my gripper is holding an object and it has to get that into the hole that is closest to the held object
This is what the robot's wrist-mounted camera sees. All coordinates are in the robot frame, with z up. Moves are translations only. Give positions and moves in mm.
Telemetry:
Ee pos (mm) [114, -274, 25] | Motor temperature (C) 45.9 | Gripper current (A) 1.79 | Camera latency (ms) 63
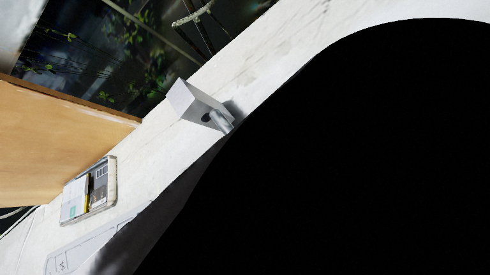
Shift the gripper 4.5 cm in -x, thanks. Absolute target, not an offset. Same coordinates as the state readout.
[69, -274, 25]
